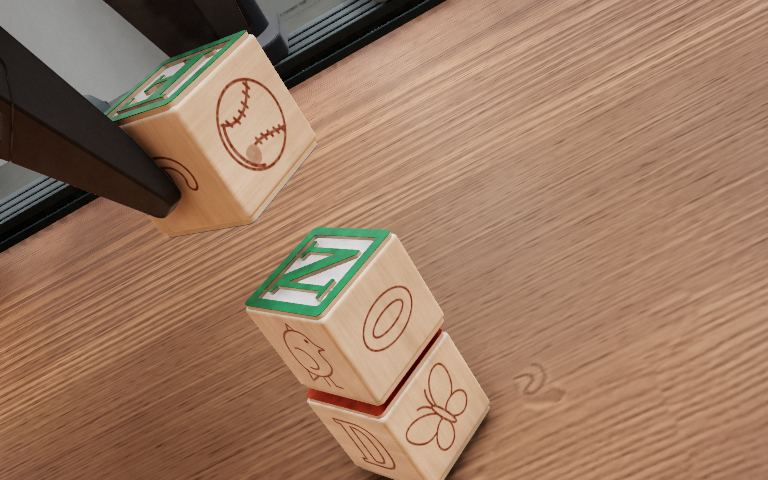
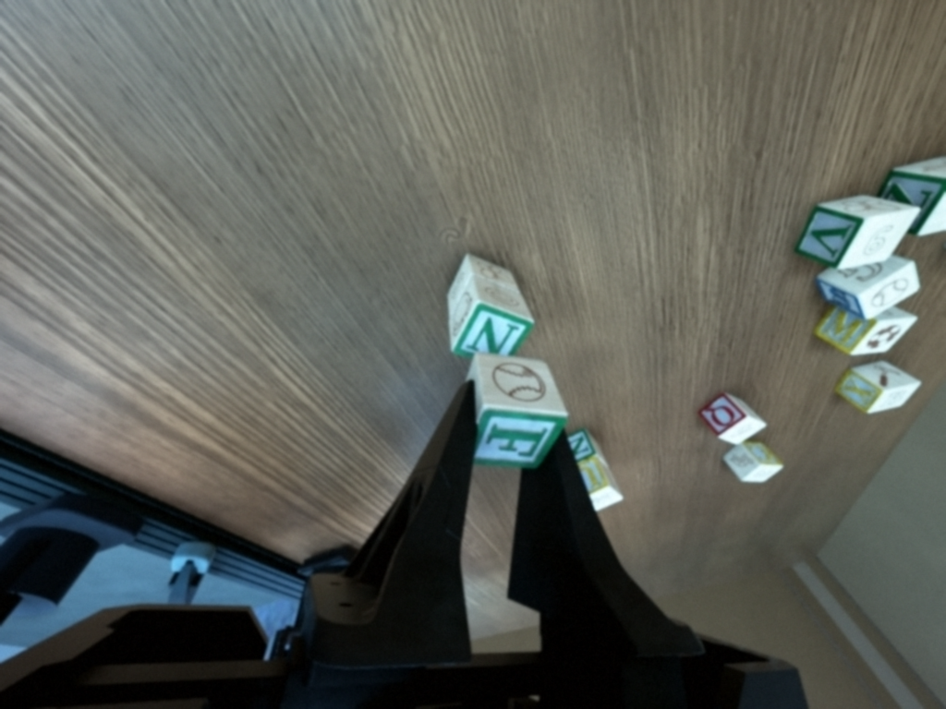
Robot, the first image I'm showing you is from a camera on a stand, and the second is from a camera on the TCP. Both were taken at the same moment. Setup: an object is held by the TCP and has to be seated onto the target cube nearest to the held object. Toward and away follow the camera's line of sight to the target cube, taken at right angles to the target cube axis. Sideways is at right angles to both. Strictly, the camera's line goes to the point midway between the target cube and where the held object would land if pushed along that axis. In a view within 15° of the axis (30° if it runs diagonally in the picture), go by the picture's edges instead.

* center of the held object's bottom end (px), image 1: (243, 190)
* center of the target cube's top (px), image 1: (316, 267)
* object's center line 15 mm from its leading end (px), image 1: (205, 136)
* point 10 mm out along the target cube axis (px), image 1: (294, 235)
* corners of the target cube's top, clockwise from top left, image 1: (314, 226), (392, 229), (317, 317), (242, 305)
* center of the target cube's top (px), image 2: (492, 338)
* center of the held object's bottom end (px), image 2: (500, 382)
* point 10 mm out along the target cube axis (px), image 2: (496, 351)
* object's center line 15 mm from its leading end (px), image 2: (506, 409)
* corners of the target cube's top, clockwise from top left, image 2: (478, 302), (535, 323), (504, 368), (451, 352)
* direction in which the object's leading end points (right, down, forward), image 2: [-0.10, -0.62, 0.78]
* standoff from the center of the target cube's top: 24.9 mm
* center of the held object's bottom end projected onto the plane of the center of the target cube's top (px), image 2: (491, 346)
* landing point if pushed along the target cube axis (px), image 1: (299, 271)
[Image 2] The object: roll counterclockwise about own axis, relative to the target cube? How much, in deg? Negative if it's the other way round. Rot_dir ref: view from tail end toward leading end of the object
+11
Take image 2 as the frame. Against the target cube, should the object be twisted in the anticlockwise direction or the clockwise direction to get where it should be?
clockwise
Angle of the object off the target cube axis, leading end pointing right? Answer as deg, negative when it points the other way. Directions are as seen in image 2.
+1
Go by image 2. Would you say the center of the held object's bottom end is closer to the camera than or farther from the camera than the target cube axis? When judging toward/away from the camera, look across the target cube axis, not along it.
farther
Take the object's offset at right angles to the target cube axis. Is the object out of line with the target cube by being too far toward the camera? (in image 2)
No
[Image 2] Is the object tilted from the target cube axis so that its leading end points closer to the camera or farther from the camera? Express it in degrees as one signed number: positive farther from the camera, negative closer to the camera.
0
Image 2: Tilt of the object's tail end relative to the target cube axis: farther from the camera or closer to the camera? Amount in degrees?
0°
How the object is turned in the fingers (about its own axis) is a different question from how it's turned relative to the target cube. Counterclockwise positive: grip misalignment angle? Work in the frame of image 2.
+12°
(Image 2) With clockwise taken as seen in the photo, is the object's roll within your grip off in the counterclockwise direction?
Yes
